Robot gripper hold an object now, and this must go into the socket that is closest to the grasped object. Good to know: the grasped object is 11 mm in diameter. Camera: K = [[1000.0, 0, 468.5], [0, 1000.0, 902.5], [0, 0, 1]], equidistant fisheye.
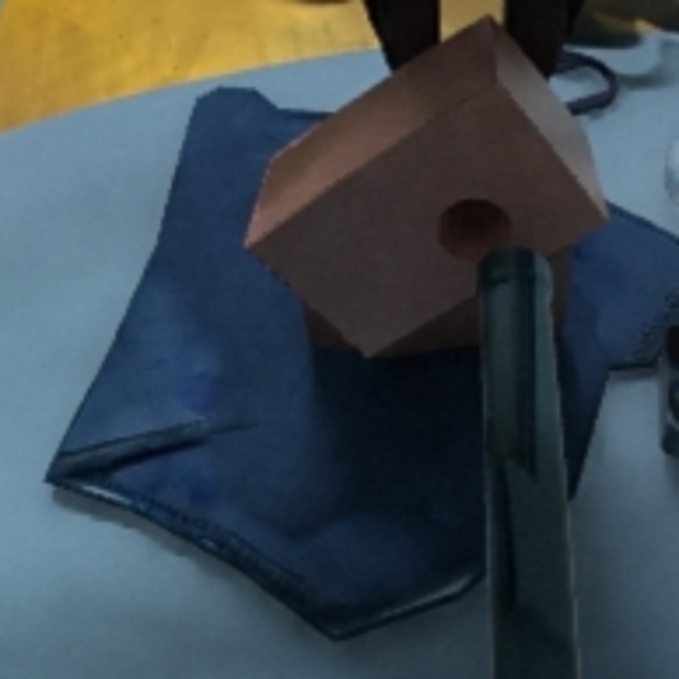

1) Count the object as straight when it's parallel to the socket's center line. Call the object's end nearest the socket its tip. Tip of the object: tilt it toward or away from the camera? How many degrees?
Away, 8°
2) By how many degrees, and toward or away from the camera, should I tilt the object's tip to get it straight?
8 degrees, away from the camera.
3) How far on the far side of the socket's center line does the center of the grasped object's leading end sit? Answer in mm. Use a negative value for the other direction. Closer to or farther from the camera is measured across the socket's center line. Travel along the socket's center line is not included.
3.0
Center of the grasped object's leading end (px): (512, 269)
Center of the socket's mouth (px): (475, 230)
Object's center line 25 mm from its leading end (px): (520, 384)
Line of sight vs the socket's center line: 30°
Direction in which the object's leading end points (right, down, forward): [-0.02, -0.97, 0.23]
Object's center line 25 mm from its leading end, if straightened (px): (521, 366)
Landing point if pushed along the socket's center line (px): (510, 244)
